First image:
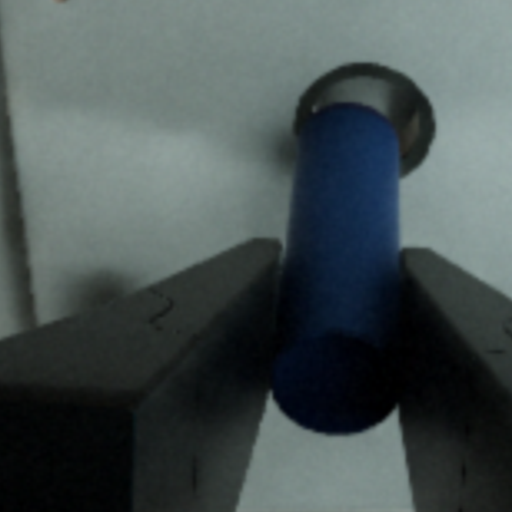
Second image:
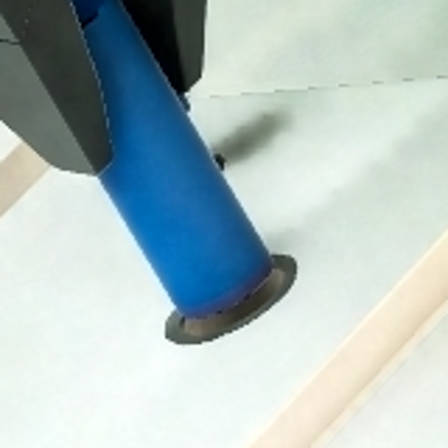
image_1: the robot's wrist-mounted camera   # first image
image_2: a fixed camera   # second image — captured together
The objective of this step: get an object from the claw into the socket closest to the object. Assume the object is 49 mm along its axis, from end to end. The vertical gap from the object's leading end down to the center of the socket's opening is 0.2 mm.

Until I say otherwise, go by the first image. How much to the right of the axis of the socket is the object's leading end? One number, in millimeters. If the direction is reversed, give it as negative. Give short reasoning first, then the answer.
Leading end at [347, 144], socket at [364, 125]
Gap along the axis ≈ 0.2 mm
Pushed straight in, it lands at [347, 143]
Its miss has a component of 15.5 px to the left
Scale that way ≈ 6.43 px/mm
Offset = 15.5 / 6.43 = 2.4 mm
Answer: -2.4
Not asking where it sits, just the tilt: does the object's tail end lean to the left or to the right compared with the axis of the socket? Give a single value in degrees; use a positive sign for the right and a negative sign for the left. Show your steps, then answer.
Leading end at [347, 144]
30 mm back along its center line: [340, 275]
If it were straight, that would be at [340, 275]
The difference has a component of 0.3 px to the right
At about 7.49 px/mm, that's 0.3 / 7.49 = 0.0 mm
Its tail end leans asin(0.0 / 30) = 0° that way
Answer: 0
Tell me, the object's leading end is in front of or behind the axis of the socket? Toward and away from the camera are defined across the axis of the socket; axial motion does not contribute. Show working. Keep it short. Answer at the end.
The first image: leading end at [347, 144], socket at [364, 125]
The second image: leading end at [226, 287], socket at [231, 299]
Let g be the gap along the axis, d the offset away from the first image's camera, and s the offset to the right in the first image
s ≈ -2.4 mm
In the first image it looks 3.0 mm out along the axis: 0.55 g + 0.84 d + 0.01 s = 3.0
In the second image it looks 1.8 mm out along the axis: 0.92 g + 0.33 d - 0.2 s = 1.8
Solving: g = 0.2 mm, d = 3.5 mm
Answer: Behind
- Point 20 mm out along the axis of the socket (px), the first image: [361, 205]
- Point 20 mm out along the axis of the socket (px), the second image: [167, 189]
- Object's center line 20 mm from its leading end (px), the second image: [161, 177]
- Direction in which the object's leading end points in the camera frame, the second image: [0.48, 0.79, 0.38]
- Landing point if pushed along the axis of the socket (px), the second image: [227, 288]
